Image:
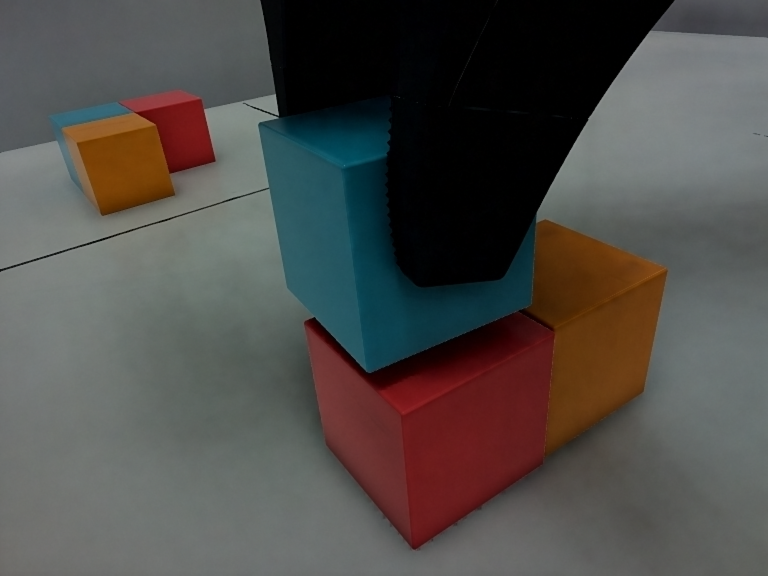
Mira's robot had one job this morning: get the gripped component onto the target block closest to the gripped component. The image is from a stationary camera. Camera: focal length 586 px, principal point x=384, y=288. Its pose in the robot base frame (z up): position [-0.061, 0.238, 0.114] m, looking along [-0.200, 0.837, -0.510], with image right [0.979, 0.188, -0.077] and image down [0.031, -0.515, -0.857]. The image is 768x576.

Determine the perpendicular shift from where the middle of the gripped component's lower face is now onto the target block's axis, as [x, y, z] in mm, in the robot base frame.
[5.1, -4.0, 0.0]
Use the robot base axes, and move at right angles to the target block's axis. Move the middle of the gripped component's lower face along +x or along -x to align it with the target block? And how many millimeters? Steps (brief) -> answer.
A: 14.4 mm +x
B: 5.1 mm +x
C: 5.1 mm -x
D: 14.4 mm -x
Move right ≈ 4.3 mm, along [0.98, 0.18, 0.00]
Move to the far side ≈ -4.9 mm, along [-0.18, 0.98, 0.00]
x: 4.3 × 0.98 + -4.9 × -0.18 = 5.1 mm
Answer: B
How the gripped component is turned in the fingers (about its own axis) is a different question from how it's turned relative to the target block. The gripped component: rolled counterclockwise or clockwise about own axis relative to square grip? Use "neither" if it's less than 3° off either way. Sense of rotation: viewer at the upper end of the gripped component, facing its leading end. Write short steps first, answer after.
Across its leading end, its midline runs from x=322, y=326 to x=473, y=270
Square in the fingers, that would run from x=321, y=326 to x=474, y=271
So it's rolled about 1° counterclockwise
Answer: neither
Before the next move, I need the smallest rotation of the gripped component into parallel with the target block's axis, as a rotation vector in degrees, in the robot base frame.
[1, 0, 0]
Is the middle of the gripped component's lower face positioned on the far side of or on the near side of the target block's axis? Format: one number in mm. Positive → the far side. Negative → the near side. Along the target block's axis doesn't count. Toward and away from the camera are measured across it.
4.9
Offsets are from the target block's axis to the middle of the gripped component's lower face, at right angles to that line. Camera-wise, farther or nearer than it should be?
Farther
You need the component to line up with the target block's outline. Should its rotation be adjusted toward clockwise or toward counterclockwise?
It should be adjusted toward counterclockwise.
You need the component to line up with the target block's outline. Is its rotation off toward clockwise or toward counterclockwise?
It's off toward clockwise.
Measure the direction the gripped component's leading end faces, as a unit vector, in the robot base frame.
[0.01, -0.02, -1.00]
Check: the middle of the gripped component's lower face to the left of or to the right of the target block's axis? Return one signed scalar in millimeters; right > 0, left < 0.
-4.3
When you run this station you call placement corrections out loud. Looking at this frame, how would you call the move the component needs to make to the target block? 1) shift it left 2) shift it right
2
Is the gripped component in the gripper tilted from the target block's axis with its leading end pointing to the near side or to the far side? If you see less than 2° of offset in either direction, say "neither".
neither
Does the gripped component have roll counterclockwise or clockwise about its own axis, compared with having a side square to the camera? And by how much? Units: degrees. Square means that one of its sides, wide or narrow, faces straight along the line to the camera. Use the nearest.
Counterclockwise, 30°
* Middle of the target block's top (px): x=423, y=326
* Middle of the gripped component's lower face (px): x=402, y=296
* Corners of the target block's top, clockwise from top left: x=301, y=320, x=438, y=264, x=557, y=331, x=402, y=416
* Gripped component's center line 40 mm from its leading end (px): x=389, y=117
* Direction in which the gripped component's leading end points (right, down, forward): [0.08, 0.87, 0.49]
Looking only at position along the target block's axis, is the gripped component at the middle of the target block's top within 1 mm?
No
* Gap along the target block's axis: 4.9 mm
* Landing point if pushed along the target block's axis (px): x=403, y=315
